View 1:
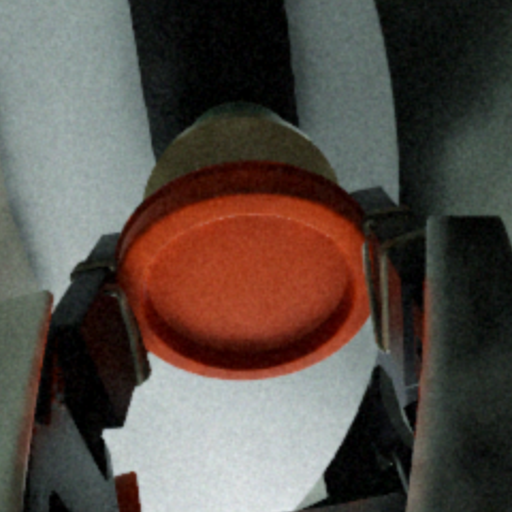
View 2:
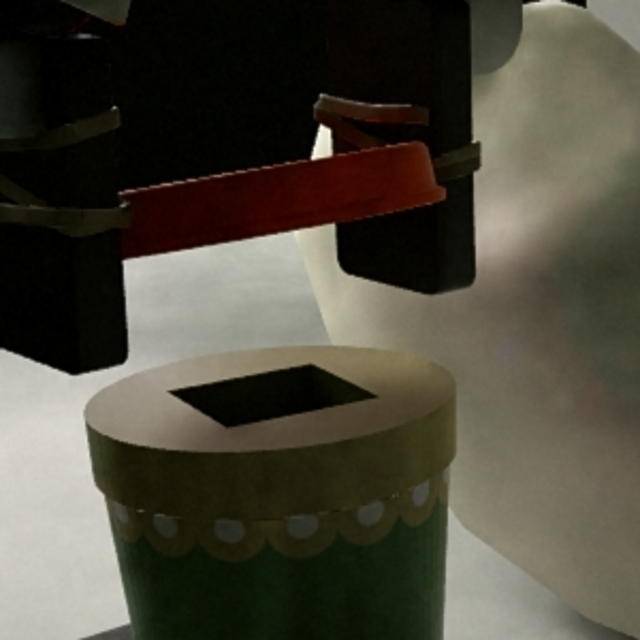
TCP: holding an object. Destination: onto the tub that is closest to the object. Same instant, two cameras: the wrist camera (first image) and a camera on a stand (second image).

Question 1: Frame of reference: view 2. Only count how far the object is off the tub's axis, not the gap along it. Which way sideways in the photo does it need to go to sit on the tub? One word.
right
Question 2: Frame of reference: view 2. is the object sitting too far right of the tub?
no
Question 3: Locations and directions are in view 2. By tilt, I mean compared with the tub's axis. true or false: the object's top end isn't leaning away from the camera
false
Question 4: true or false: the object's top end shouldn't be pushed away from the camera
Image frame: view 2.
true
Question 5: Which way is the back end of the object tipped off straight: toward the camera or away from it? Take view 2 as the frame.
The back end is tipped away from the camera.
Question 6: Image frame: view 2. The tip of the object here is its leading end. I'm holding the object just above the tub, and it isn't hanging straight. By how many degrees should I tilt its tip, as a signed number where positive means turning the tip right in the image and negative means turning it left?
-5°
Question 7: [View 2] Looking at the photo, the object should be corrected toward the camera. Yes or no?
Yes
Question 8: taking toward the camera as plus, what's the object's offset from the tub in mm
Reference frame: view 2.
-4 mm
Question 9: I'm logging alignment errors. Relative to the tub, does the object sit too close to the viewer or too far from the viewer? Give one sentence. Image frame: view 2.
It sits too far from the viewer.
